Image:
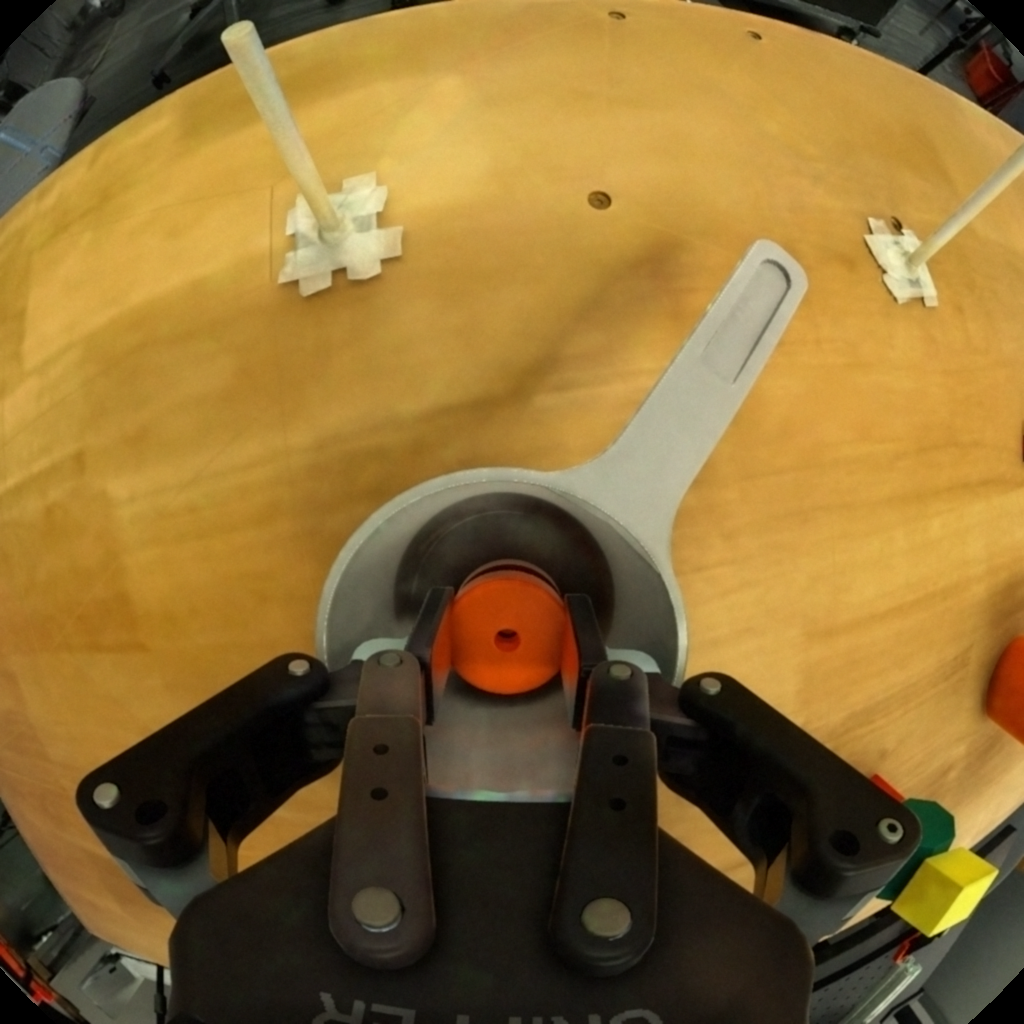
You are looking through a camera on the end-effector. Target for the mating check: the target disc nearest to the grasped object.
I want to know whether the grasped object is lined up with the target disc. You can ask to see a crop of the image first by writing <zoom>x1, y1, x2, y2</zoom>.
<zoom>420, 510, 620, 710</zoom>
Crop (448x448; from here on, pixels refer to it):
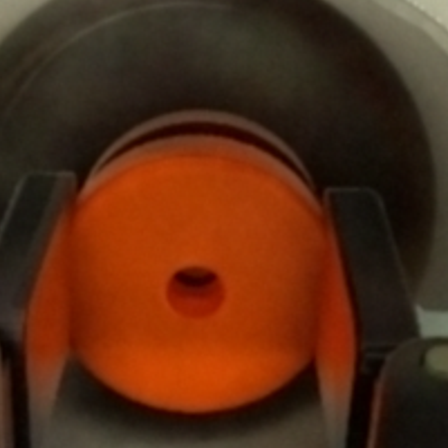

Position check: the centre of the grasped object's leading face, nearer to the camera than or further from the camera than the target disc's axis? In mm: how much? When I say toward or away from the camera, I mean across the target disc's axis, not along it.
0.0 mm

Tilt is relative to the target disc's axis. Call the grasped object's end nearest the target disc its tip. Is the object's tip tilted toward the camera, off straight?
Yes.

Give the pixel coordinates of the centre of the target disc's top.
(198, 249)

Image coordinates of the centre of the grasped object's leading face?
(195, 261)

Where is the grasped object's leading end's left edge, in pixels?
(60, 259)

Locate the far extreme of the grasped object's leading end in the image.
(194, 379)

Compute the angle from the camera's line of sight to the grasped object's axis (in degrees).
23.4°

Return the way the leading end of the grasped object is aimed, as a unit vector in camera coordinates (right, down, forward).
[0.00, -0.16, 0.99]

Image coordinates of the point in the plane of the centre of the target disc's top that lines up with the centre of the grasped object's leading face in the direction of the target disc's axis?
(195, 249)
